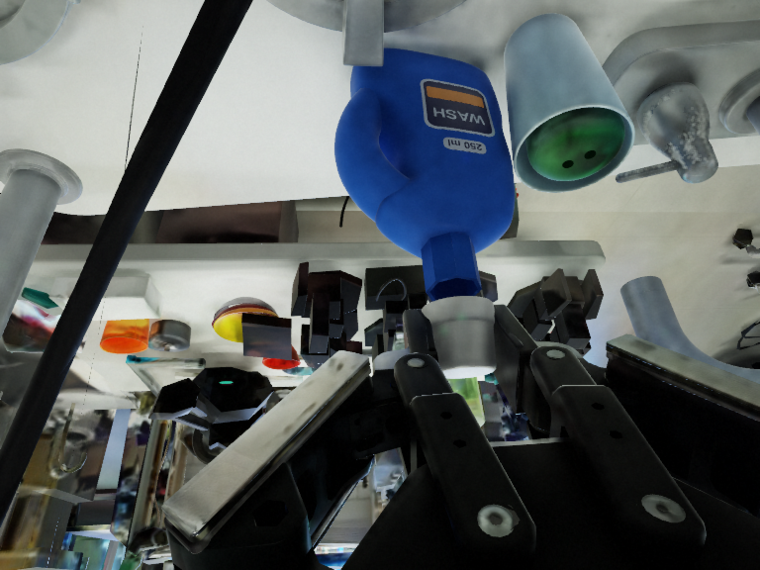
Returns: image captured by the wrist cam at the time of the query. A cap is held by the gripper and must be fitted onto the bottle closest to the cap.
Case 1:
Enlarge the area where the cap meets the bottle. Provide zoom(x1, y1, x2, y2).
zoom(350, 240, 510, 400)
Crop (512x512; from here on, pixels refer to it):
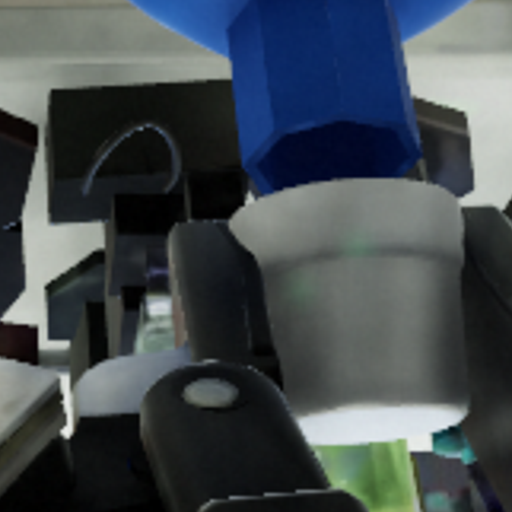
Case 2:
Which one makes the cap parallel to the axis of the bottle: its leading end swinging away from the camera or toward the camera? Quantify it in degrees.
away, 9 degrees
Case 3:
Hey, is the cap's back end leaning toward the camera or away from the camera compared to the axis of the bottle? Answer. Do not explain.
away
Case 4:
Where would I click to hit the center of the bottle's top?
(332, 160)
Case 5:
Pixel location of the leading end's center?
(342, 217)
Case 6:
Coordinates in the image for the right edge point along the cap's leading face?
(460, 204)
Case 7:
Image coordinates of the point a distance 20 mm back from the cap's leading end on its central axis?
(362, 398)
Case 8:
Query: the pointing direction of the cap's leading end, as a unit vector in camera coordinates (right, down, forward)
[-0.05, -0.93, 0.37]
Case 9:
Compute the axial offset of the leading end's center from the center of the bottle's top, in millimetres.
7.3 mm
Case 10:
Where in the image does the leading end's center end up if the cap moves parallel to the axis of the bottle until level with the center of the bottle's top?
(333, 160)
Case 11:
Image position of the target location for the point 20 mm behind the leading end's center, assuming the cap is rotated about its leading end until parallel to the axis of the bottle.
(367, 388)
